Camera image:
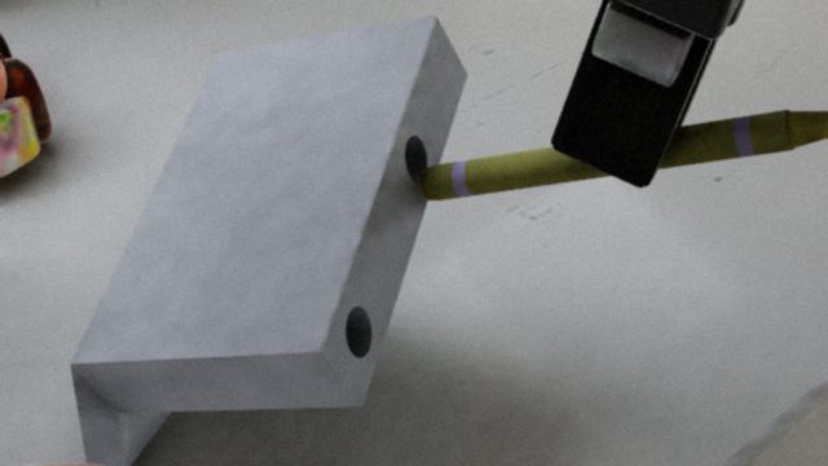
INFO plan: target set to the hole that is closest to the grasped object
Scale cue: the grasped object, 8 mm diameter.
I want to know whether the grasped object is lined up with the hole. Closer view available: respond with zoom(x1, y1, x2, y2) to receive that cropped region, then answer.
zoom(360, 60, 570, 270)
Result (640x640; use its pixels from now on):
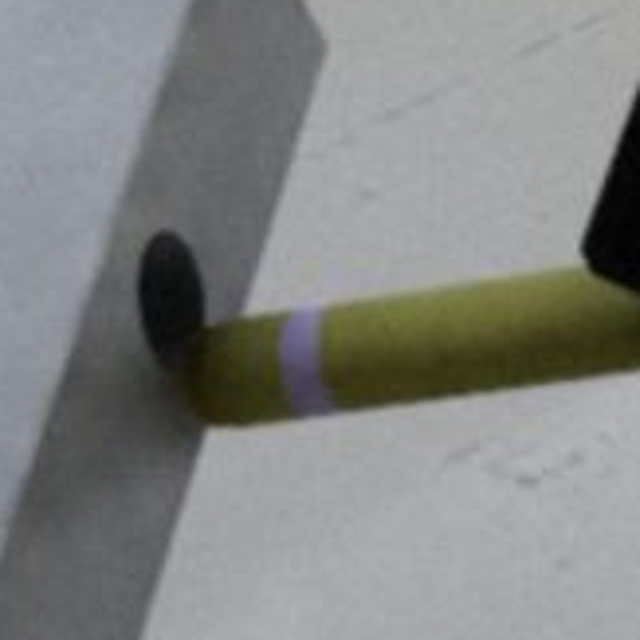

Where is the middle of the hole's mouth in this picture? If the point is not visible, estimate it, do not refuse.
(171, 301)

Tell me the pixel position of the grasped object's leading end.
(205, 378)

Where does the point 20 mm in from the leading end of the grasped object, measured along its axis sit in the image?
(453, 341)

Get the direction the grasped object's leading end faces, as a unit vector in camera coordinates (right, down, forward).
[-0.87, 0.11, 0.48]

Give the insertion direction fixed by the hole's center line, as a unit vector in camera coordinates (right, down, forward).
[-0.88, 0.08, 0.47]

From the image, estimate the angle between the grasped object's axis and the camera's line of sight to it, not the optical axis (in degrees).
62

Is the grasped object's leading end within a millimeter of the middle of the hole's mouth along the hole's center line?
Yes

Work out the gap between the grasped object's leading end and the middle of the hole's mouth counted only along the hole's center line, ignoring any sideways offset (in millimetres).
0.5

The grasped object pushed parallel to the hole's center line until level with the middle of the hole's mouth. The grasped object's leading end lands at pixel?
(199, 379)

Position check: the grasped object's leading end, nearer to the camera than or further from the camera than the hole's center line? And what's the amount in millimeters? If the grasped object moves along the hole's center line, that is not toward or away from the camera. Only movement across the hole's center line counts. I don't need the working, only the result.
3.0 mm further

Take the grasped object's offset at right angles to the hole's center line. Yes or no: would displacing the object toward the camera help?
Yes

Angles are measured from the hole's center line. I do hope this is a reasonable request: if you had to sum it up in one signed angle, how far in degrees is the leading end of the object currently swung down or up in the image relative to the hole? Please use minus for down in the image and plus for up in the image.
-2°

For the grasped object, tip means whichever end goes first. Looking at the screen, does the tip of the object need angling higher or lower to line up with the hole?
Higher

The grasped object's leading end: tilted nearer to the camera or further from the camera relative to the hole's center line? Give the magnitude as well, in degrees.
1 degree further

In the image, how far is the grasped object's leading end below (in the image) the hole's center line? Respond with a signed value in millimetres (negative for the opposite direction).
5.8

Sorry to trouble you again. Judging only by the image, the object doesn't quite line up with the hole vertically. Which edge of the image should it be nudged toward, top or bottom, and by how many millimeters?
Top, 5.8 mm
